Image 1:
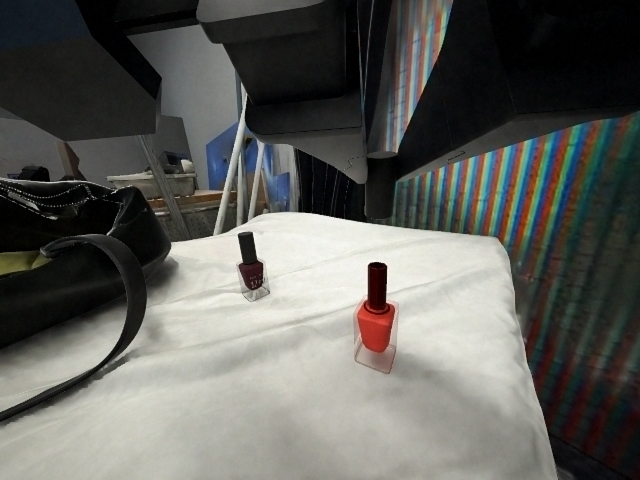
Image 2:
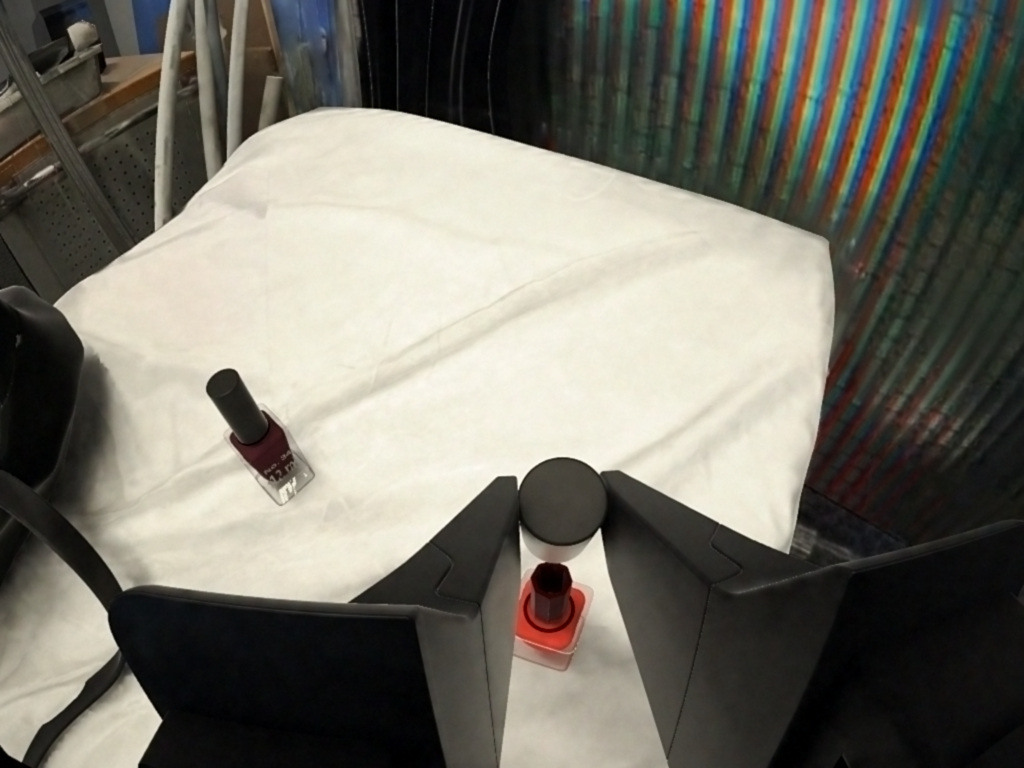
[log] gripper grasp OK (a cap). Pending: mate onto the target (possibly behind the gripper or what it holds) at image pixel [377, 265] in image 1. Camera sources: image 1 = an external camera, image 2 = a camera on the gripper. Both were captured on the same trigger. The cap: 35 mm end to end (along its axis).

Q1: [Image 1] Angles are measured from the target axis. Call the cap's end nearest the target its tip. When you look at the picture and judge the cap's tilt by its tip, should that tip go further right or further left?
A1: The tip should go further right.
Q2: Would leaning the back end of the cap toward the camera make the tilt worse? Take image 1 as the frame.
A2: Yes
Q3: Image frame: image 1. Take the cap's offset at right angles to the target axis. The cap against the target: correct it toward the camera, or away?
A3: toward the camera
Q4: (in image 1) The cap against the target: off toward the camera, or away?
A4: away
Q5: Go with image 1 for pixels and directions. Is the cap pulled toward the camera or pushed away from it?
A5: pushed
